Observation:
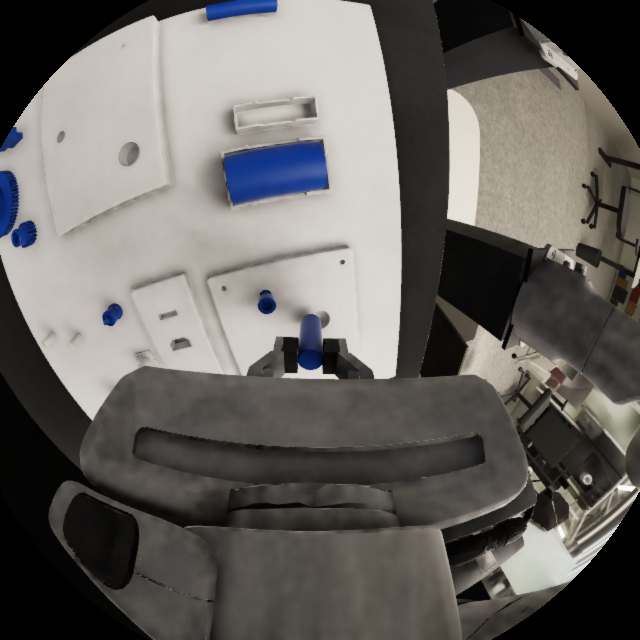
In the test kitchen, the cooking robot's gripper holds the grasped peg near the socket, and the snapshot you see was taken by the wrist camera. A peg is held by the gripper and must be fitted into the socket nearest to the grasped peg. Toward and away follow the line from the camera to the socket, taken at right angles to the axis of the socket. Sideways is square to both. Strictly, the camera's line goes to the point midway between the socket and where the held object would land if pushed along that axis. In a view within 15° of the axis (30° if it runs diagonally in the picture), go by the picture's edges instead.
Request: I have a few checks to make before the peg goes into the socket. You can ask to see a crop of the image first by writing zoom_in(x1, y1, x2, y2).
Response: zoom_in(260, 280, 360, 380)
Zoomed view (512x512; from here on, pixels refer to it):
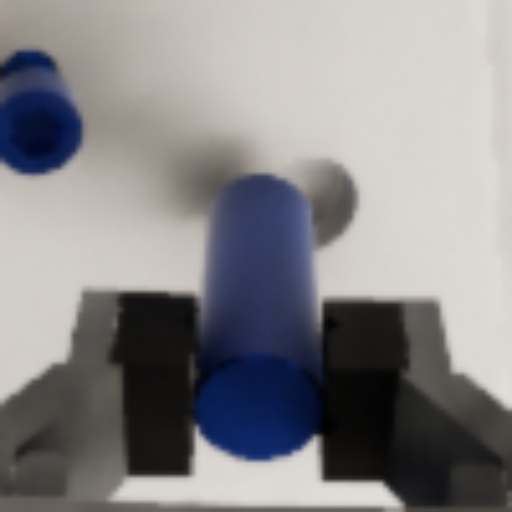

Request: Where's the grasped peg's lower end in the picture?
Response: (259, 219)

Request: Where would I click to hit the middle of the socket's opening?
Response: (305, 206)

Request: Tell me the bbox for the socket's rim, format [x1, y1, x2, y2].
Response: [253, 158, 356, 253]

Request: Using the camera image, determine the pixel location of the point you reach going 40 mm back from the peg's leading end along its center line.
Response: (258, 368)

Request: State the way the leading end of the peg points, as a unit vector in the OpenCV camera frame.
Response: [-0.03, -0.46, 0.89]

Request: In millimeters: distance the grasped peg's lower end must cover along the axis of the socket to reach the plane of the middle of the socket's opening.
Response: 7.0 mm

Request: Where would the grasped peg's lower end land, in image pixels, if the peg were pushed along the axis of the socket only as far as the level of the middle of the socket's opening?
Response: (250, 198)

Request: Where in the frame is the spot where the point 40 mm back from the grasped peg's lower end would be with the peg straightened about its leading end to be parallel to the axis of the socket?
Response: (328, 372)

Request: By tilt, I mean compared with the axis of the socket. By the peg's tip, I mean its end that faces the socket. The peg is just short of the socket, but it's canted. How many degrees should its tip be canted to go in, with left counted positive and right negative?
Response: +11°

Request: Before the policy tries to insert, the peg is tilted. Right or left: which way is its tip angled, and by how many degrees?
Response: Right, 11 degrees

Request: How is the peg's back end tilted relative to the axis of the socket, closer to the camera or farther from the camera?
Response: Closer

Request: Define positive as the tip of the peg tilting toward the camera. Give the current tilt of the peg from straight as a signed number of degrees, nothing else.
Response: -7

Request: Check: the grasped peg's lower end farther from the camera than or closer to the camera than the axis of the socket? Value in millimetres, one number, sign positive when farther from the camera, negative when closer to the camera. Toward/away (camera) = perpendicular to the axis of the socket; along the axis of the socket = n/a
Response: -5.9

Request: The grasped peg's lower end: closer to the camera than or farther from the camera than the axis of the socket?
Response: Closer

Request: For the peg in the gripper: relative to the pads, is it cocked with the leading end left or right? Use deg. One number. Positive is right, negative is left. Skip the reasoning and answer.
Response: 0
